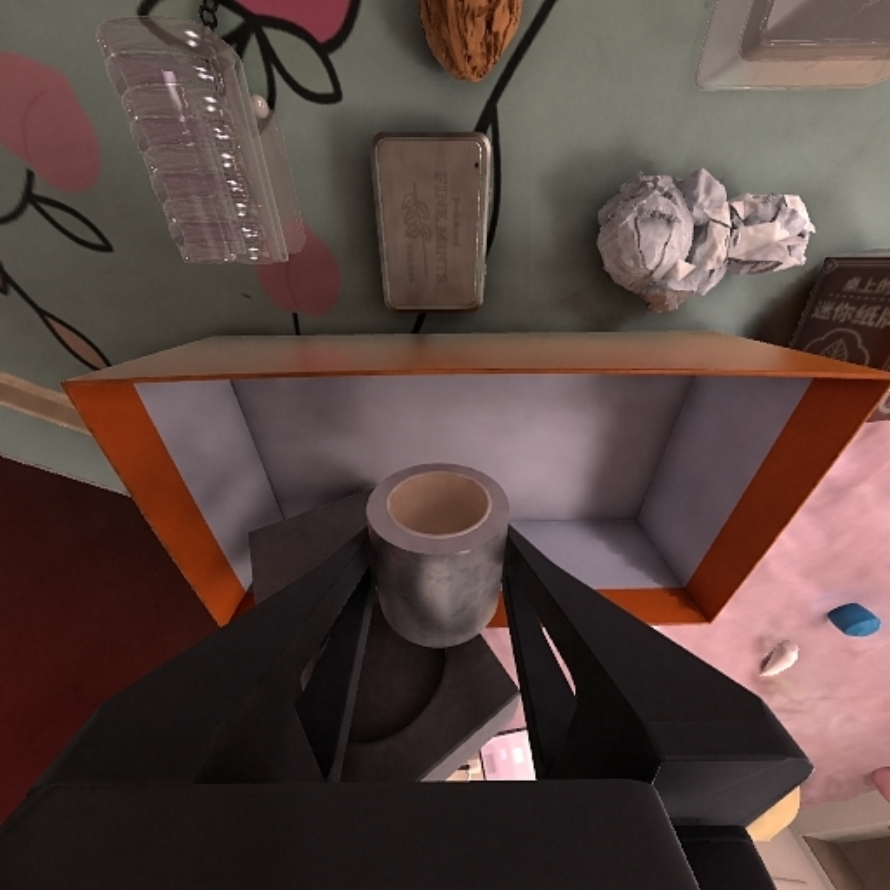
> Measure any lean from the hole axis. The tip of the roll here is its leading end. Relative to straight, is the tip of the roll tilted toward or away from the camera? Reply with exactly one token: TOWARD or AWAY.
TOWARD

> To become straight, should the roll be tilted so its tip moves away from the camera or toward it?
It should be tilted so its tip moves away from the camera.

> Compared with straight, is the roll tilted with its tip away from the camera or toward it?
It's tilted with its tip toward the camera.

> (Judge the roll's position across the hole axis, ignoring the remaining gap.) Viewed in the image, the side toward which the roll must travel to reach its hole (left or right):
Left

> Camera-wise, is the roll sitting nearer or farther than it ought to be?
farther

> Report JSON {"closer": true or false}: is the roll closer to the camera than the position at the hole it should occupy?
{"closer": false}

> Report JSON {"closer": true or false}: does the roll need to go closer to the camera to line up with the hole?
{"closer": true}
